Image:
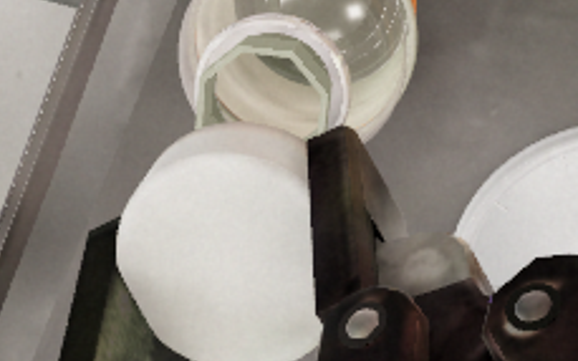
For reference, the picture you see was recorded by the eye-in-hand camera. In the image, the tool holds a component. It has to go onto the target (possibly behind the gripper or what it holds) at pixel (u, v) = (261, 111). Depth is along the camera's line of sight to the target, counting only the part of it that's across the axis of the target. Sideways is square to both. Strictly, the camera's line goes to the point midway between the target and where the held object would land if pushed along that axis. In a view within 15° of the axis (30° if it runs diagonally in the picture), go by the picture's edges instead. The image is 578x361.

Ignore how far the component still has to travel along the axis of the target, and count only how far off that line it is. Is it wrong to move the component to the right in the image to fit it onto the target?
Yes
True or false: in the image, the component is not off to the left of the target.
True
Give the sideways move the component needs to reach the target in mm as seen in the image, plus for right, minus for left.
-7 mm
